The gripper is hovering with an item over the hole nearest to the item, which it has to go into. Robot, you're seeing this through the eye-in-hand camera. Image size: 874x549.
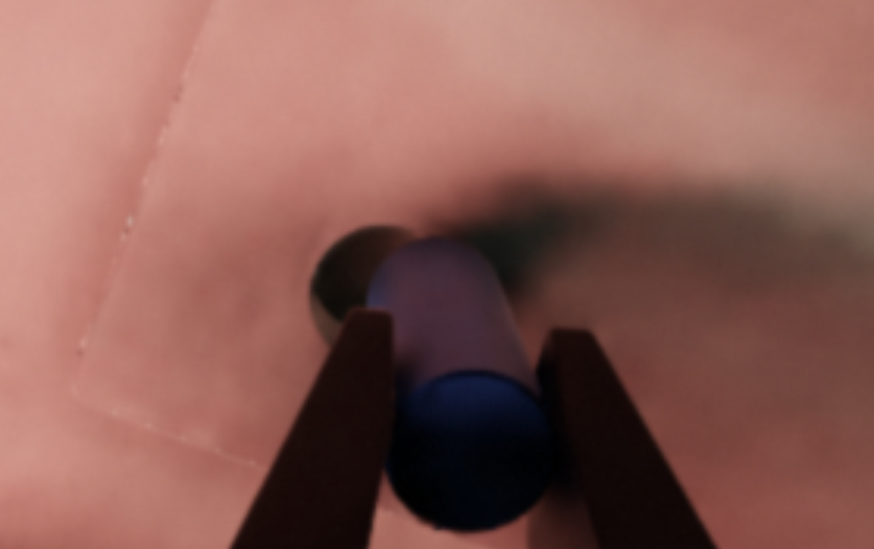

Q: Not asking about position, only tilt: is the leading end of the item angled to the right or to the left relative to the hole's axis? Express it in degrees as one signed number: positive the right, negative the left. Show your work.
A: Leading end at (434,300)
30 mm back along its center line: (454,384)
If it were straight, that would be at (458,382)
The difference has a component of 3.9 px to the left
At about 10.0 px/mm, that's 3.9 / 10.0 = 0.4 mm
Its tail end leans asin(0.4 / 30) = 1° that way, so its leading end points to the right
Answer: 1
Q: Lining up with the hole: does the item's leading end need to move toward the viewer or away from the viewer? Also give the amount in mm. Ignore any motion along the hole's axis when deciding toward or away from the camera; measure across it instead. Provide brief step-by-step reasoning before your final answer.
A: Leading end at (434,300), hole at (383,297)
Gap along the axis ≈ 1.5 mm
Pushed straight in, it lands at (433,297)
Its miss has a component of 11.5 px away from the viewer
Scale that way ≈ 8.2 px/mm
Offset = 11.5 / 8.2 = 1.4 mm
Answer: toward, 1.4 mm
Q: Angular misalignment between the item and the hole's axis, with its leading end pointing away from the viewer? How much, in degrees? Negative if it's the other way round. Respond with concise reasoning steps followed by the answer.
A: If it were straight, the item would be seen about 16° from end-on
It's seen about 17° from end-on
Its tail end leans 17 - 16 = 1° away from the viewer, so its leading end points toward the viewer
Answer: -1
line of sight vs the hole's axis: 16 deg
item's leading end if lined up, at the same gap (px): (384,300)
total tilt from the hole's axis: 1 deg
